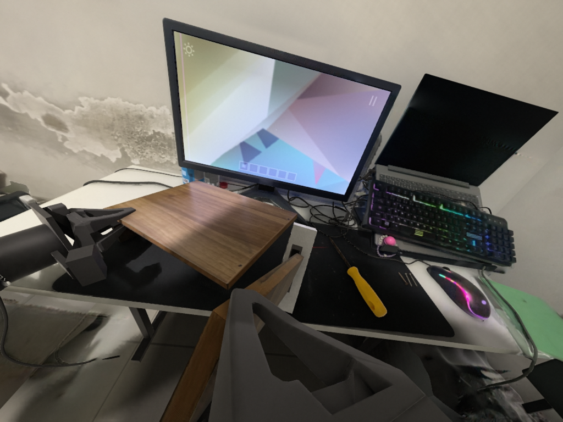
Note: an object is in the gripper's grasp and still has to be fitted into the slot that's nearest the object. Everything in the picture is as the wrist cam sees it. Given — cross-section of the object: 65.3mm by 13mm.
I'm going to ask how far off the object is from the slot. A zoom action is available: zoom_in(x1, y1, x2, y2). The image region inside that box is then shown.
zoom_in(170, 172, 420, 422)
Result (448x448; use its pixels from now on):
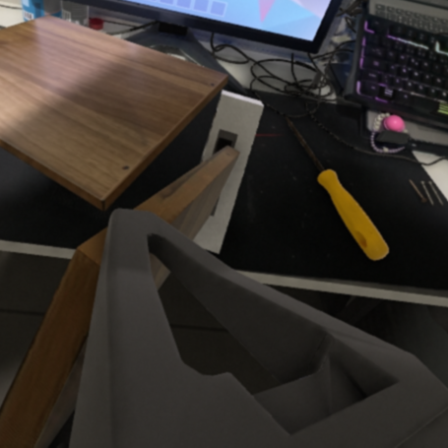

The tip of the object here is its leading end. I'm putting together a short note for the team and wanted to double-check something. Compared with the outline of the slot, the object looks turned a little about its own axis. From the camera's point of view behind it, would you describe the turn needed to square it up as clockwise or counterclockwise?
Counterclockwise

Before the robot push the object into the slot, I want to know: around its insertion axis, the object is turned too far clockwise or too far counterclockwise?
Too far clockwise

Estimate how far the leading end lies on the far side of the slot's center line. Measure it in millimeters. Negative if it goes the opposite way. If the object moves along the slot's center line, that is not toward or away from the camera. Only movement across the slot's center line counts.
1.4

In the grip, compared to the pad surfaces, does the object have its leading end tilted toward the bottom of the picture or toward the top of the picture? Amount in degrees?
2° down

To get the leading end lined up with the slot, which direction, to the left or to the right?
Left

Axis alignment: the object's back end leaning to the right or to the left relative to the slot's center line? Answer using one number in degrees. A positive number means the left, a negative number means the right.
11

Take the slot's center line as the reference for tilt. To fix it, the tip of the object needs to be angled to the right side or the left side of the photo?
It needs to be angled to the left side.

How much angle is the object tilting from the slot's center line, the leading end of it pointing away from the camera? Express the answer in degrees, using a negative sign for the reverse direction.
9

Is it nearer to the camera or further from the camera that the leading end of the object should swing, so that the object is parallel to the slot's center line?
Nearer

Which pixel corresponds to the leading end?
(217, 181)

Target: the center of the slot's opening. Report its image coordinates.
(216, 173)

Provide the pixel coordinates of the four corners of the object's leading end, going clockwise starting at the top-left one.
(227, 144), (240, 152), (208, 218), (195, 210)

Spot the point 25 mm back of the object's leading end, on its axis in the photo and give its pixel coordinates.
(211, 189)

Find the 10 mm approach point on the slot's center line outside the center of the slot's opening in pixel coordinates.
(216, 177)

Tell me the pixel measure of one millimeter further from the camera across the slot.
1.0

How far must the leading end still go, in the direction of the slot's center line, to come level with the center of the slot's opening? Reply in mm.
14.9 mm

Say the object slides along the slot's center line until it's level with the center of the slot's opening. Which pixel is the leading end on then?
(218, 174)
